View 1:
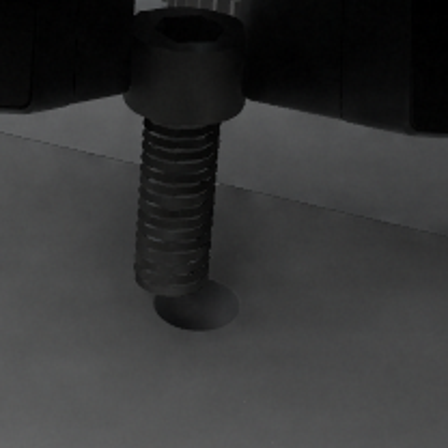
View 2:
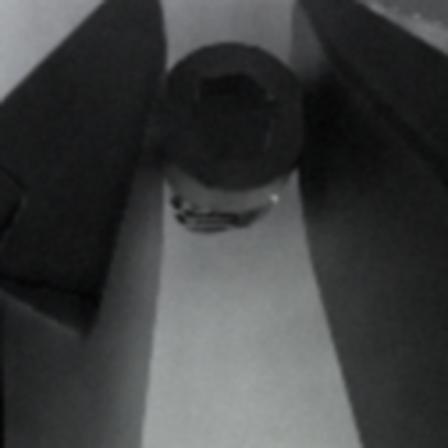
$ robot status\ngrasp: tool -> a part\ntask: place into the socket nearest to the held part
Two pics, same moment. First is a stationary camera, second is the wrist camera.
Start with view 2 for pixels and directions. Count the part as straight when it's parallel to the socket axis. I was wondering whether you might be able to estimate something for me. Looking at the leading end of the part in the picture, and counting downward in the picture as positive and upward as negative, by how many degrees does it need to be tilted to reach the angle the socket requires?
-9°

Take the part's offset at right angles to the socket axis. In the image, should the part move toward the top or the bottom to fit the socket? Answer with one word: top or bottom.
top

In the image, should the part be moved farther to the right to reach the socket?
Yes
